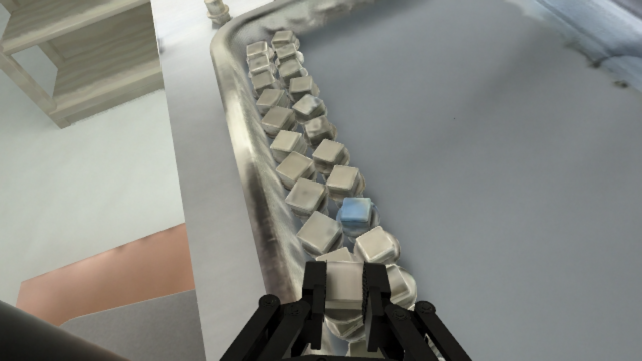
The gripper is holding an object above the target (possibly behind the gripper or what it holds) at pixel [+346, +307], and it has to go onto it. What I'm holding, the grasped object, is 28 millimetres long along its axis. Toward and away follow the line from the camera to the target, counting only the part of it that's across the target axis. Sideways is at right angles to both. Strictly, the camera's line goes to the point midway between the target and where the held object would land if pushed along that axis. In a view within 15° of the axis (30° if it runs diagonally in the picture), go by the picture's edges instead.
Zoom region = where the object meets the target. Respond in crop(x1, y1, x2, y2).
crop(260, 221, 400, 361)
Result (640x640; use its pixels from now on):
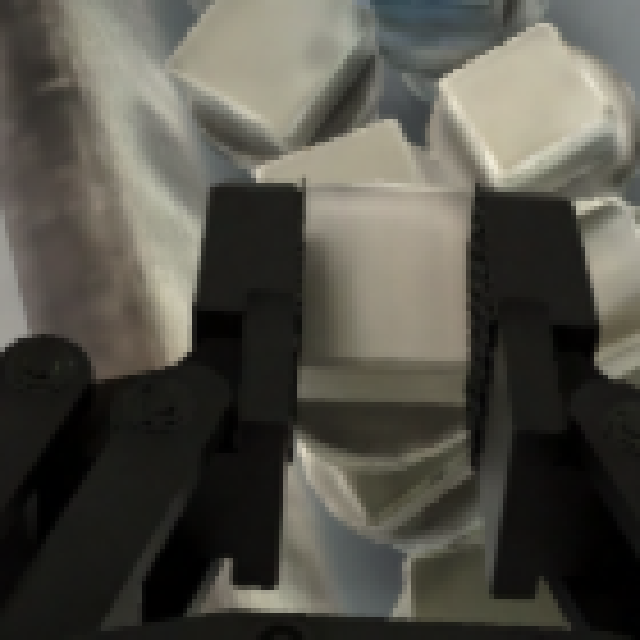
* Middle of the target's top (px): (394, 393)
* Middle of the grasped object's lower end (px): (368, 380)
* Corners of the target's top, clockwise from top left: (266, 374), (419, 268), (528, 414), (368, 530)
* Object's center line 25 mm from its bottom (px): (381, 285)
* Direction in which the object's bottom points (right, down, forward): [-0.01, 0.60, 0.80]
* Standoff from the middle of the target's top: 15 mm
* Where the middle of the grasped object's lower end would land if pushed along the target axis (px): (393, 432)
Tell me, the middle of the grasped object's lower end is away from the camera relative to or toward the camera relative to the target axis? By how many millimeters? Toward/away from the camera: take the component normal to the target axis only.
Toward, 4 mm
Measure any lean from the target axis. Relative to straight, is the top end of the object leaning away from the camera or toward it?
It leans 7 degrees toward the camera.
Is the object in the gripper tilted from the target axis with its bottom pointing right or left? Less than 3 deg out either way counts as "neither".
Left
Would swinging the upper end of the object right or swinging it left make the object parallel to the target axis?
Left
